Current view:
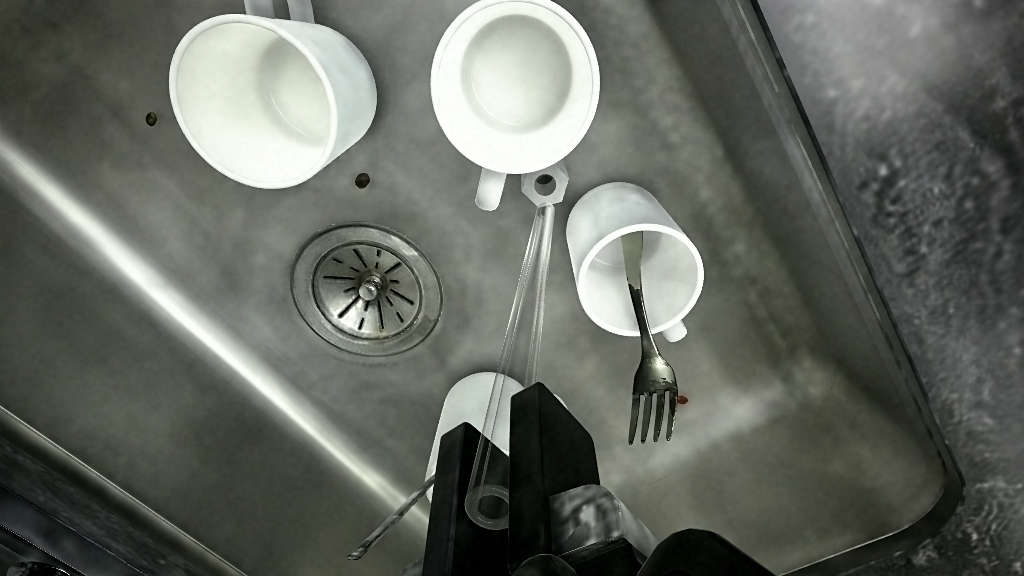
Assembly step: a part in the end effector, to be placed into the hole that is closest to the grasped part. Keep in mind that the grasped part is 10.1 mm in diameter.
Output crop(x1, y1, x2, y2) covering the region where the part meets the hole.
crop(490, 150, 590, 250)
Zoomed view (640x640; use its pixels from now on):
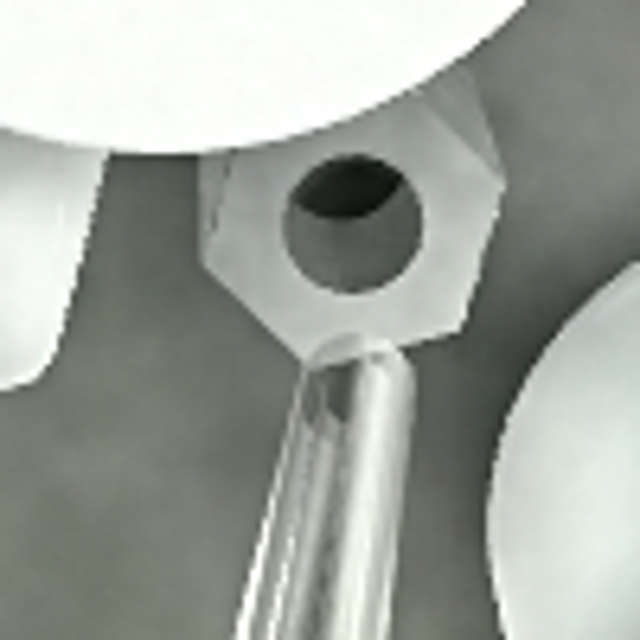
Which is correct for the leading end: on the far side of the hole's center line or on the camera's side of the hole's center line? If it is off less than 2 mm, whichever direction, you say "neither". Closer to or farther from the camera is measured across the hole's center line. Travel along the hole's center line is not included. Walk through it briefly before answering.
Leading end at [357, 391], hole at [353, 225]
Gap along the axis ≈ 24.5 mm
Pushed straight in, it lands at [345, 308]
Its miss has a component of 80.6 px away from the camera
Scale that way ≈ 10.6 px/mm
Offset = 80.6 / 10.6 = 7.6 mm
=> far side
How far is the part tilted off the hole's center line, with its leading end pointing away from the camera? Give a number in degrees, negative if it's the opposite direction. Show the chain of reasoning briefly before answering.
Leading end at [357, 391]
50 mm back along its center line: [325, 565]
If it were straight, that would be at [387, 609]
The difference has a component of 51.5 px towards the camera
At about 12.96 px/mm, that's 51.5 / 12.96 = 4.0 mm
Its tail end leans asin(4.0 / 50) = 5° that way, so its leading end points away from the camera
=> 5
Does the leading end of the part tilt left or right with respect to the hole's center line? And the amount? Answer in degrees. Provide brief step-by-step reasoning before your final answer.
Leading end at [357, 391]
50 mm back along its center line: [325, 565]
If it were straight, that would be at [387, 609]
The difference has a component of 54.3 px left
At about 13.95 px/mm, that's 54.3 / 13.95 = 3.9 mm
Its tail end leans asin(3.9 / 50) = 4° that way, so its leading end points right
=> right, 4°
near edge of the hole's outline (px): [342, 156]
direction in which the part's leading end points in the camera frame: [0.11, -0.39, 0.92]
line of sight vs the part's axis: 15°
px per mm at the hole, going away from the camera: 10.7
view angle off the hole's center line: 16°
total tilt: 6°
